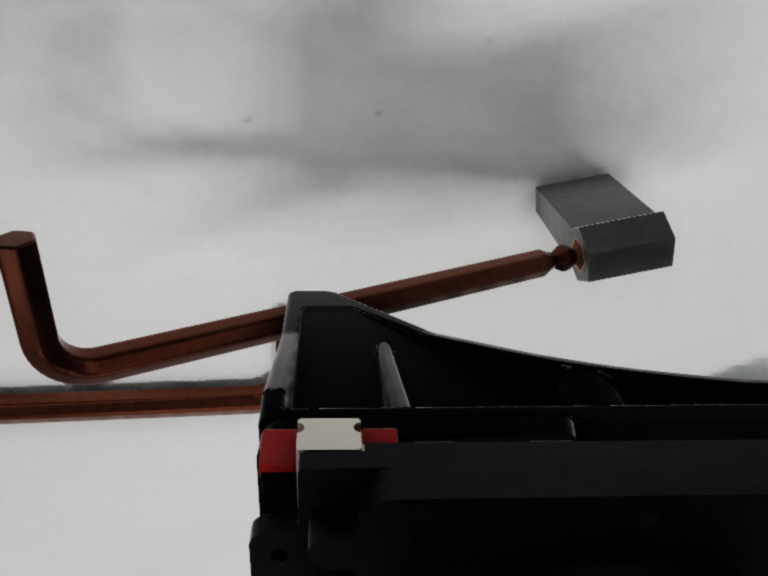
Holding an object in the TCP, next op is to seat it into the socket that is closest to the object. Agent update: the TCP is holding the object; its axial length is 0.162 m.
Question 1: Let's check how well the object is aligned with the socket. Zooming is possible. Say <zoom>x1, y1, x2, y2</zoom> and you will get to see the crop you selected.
<zoom>500, 210, 600, 310</zoom>
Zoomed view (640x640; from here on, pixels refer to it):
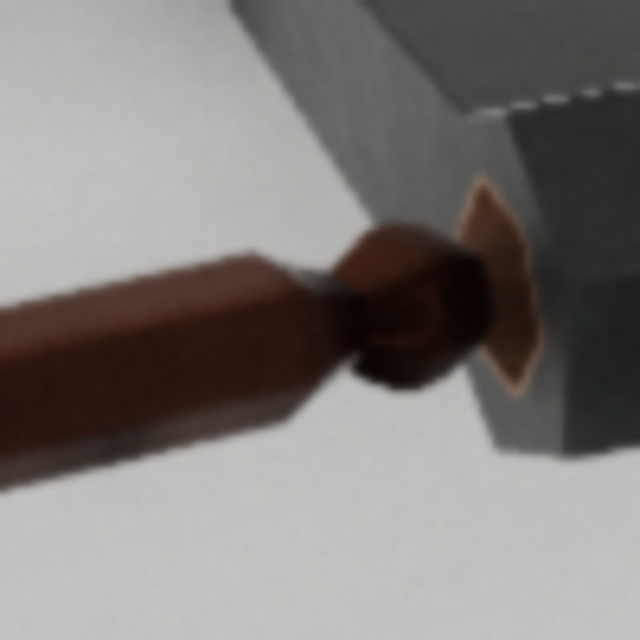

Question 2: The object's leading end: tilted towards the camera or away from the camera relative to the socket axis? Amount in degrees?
22° away
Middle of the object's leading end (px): (466, 292)
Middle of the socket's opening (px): (498, 286)
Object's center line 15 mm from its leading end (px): (231, 345)
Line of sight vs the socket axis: 71°
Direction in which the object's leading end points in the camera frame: [0.89, -0.19, 0.42]
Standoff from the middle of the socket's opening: 1.6 mm
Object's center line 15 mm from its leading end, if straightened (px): (180, 347)
